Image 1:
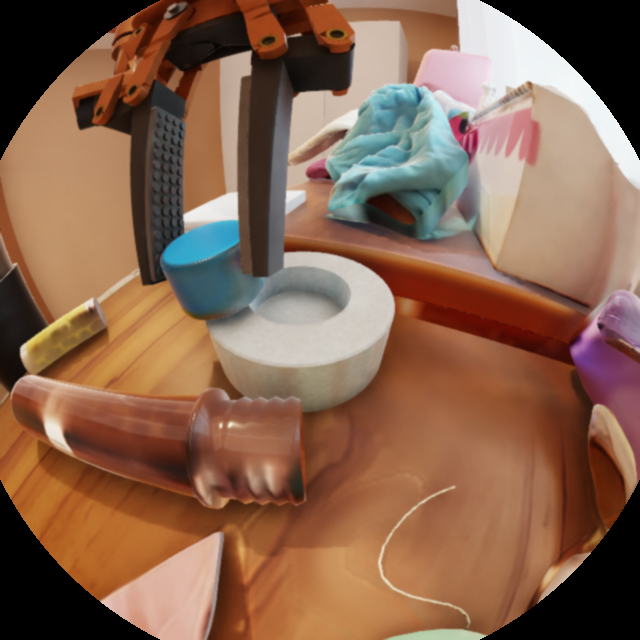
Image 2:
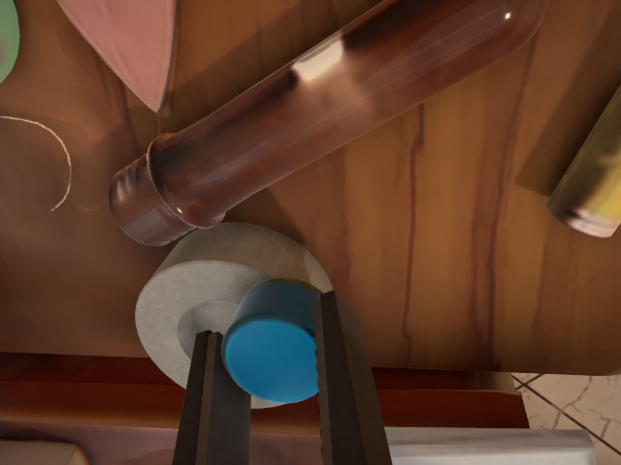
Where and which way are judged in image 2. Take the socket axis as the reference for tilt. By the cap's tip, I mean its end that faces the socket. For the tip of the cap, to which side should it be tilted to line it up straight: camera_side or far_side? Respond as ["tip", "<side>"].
["tip", "camera_side"]
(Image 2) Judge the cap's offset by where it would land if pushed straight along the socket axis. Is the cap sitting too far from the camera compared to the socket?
No
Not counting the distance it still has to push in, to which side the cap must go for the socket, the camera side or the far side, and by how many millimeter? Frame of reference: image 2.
To the far side, 23.1 mm.
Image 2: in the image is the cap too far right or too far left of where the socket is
too far right
